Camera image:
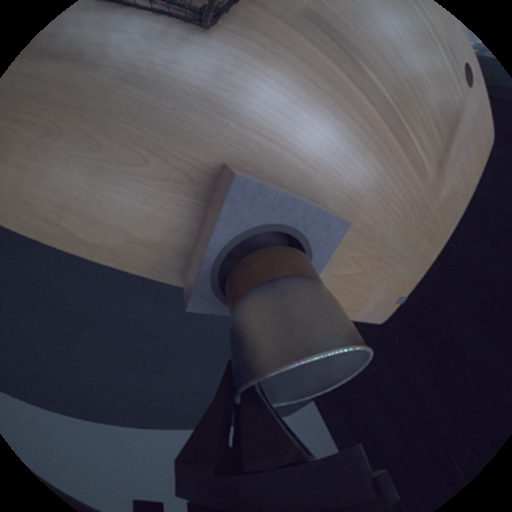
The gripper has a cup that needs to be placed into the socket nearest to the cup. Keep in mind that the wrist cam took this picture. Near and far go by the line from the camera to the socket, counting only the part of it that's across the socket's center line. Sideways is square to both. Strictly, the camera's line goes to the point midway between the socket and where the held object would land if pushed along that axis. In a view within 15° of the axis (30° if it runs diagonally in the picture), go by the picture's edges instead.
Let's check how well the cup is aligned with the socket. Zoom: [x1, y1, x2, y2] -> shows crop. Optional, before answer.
[140, 150, 370, 380]
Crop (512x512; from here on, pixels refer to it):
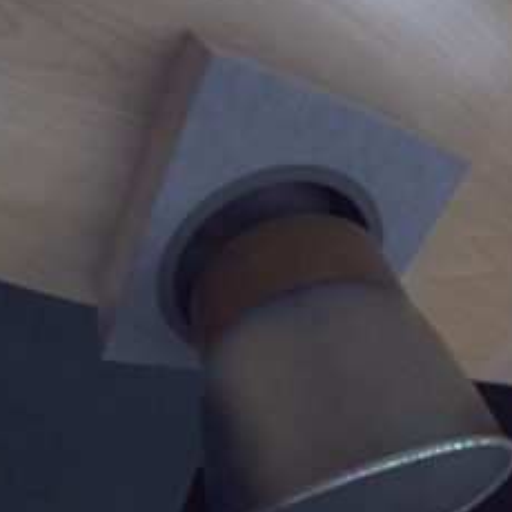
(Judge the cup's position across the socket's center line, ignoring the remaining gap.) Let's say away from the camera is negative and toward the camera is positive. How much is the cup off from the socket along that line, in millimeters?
-6 mm
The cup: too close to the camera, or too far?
Too far
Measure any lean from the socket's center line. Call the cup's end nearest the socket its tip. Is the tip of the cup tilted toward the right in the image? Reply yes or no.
yes
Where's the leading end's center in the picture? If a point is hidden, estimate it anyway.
(291, 296)
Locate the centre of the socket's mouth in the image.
(277, 274)
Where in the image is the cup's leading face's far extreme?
(320, 348)
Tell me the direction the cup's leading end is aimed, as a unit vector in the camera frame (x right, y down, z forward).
[-0.19, -0.60, 0.78]
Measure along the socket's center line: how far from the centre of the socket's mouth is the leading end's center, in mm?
7 mm
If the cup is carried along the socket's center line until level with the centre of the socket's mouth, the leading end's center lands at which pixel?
(284, 284)
